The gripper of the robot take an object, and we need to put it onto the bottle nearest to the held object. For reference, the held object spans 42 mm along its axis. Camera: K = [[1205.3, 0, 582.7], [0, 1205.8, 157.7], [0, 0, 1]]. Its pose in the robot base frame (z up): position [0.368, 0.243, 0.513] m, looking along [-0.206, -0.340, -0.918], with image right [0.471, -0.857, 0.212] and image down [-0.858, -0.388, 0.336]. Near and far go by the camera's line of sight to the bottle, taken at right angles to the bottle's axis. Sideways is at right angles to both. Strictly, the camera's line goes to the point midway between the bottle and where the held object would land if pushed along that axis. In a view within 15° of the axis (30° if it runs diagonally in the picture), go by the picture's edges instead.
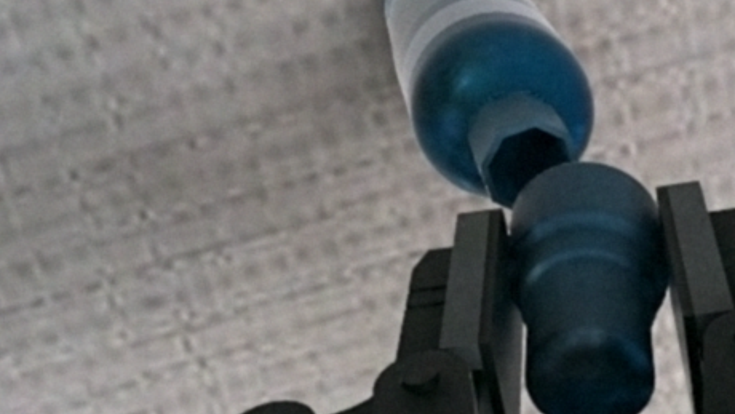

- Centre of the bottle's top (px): (531, 168)
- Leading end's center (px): (586, 224)
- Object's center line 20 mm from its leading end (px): (591, 293)
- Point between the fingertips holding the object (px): (588, 270)
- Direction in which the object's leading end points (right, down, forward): [-0.04, -0.46, 0.89]
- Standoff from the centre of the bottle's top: 29.1 mm
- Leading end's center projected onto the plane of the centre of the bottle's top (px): (552, 163)
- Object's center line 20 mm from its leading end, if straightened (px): (615, 277)
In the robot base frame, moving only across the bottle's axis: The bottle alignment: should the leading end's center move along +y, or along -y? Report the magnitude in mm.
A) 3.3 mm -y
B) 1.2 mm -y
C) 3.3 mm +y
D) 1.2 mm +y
C
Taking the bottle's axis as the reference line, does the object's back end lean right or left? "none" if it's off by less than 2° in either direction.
Left
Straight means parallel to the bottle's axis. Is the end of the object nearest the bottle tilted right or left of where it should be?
right
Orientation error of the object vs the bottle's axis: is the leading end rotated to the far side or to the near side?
Near side
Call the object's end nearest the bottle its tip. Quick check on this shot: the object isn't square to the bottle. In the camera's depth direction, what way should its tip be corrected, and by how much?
Away from the camera, 2.5°
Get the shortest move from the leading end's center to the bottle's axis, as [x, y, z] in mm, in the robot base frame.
[-2.4, 3.3, 0.0]
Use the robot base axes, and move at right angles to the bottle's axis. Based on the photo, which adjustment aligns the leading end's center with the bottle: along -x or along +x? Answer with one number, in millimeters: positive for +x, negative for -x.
-2.4
